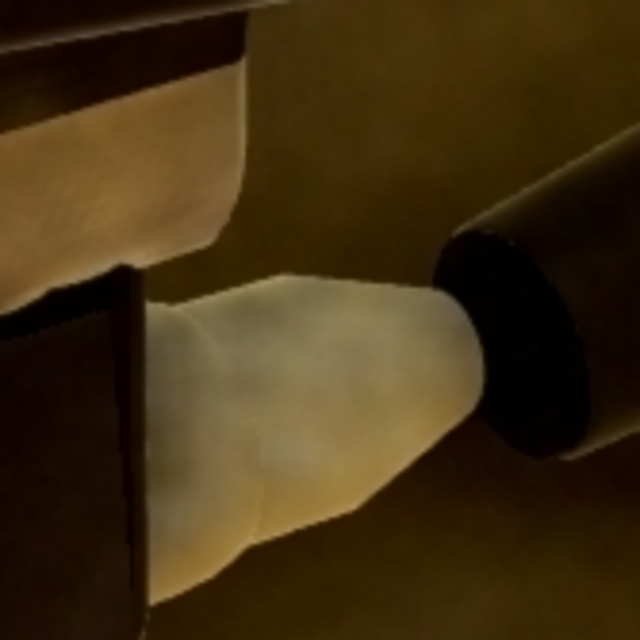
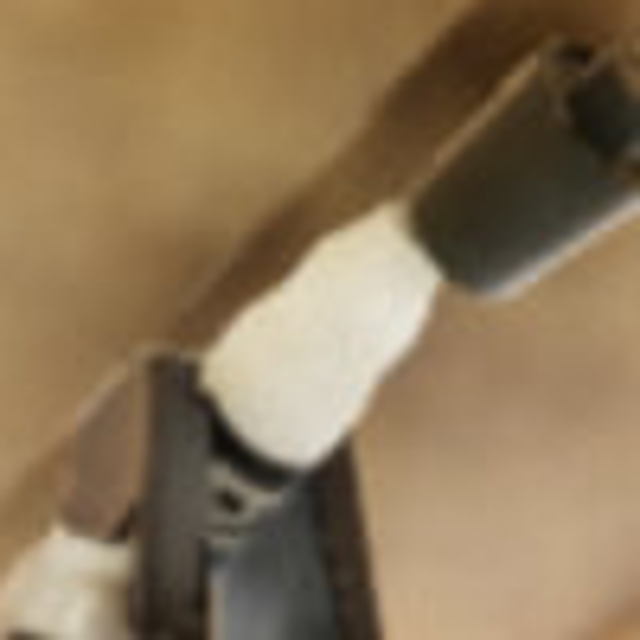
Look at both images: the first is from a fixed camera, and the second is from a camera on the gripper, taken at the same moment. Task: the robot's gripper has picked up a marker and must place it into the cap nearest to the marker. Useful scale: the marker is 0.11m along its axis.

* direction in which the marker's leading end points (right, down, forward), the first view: [0.82, -0.32, 0.47]
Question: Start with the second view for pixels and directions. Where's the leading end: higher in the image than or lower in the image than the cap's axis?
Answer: higher
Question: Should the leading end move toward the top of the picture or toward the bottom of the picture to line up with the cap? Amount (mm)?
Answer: 3 mm down
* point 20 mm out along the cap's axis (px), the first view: [243, 480]
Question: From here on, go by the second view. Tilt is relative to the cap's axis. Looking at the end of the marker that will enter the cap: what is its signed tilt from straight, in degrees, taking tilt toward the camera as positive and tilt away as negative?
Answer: -7°
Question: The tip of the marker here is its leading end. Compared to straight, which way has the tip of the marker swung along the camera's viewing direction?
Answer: Away from the camera
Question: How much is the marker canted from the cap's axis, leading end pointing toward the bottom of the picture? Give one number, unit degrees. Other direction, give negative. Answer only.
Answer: -7
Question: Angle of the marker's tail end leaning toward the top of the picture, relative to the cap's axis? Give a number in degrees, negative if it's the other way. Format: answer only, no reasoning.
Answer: -7
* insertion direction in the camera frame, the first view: [0.81, -0.45, 0.36]
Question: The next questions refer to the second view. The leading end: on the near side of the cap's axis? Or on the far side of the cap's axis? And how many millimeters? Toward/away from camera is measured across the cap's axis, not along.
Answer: 2 mm to the near side
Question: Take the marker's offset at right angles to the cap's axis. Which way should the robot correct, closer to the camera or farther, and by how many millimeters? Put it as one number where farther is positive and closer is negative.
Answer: +2 mm
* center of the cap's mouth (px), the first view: [513, 344]
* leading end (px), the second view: [420, 229]
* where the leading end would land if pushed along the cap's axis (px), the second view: [436, 215]
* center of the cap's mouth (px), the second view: [463, 234]
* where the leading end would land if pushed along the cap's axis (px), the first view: [476, 337]
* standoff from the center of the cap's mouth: 3 mm
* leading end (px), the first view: [441, 354]
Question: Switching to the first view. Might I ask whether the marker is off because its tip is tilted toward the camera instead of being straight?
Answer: No
